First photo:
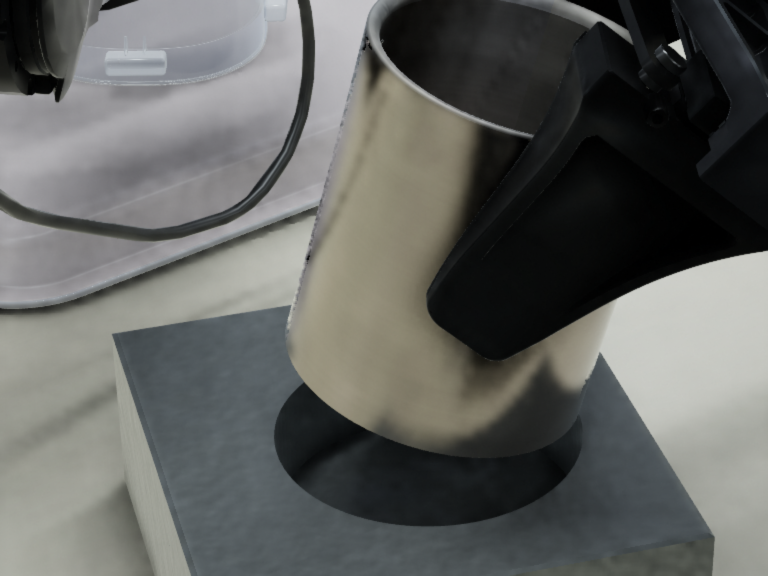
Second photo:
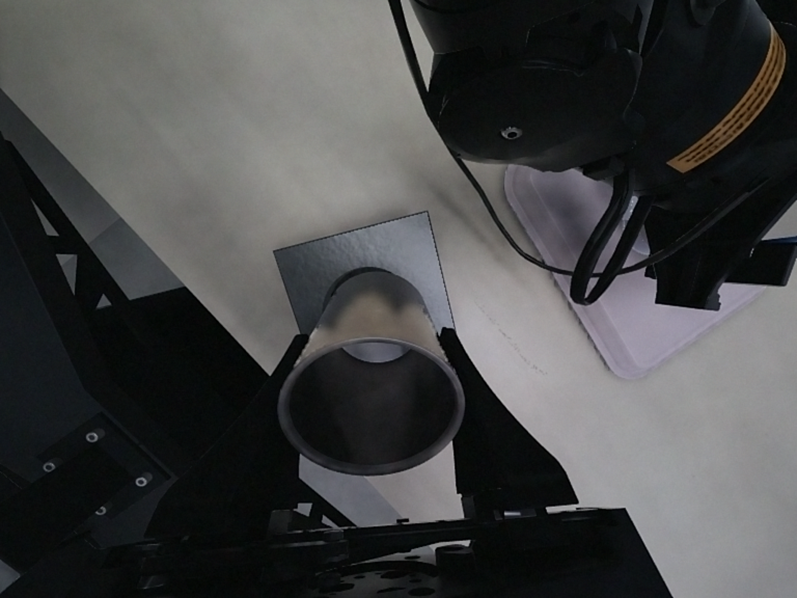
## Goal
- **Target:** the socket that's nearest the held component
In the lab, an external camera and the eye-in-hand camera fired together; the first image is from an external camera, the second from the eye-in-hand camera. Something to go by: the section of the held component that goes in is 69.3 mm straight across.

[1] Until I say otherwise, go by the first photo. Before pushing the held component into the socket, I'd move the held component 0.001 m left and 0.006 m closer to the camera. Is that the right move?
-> Not yet. Tilt the held component's back end 14.7° left, pivoting on its leading end. Then make that move, and guide it straight in.
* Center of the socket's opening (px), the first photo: [428, 430]
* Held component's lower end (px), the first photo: [434, 363]
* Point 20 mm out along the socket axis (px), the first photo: [427, 358]
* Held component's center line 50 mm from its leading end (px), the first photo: [491, 177]
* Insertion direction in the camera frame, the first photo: [0.02, 0.84, 0.54]
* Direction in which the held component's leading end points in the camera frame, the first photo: [-0.24, 0.82, 0.52]
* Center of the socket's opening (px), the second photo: [369, 313]
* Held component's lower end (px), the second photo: [377, 319]
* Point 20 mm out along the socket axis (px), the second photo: [367, 319]
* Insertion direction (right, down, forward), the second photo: [-0.06, -0.13, 0.99]
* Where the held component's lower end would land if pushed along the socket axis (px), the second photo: [378, 315]
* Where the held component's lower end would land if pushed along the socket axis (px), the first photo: [434, 414]
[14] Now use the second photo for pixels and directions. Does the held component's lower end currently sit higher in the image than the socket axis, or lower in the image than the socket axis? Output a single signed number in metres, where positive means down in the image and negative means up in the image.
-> 0.002
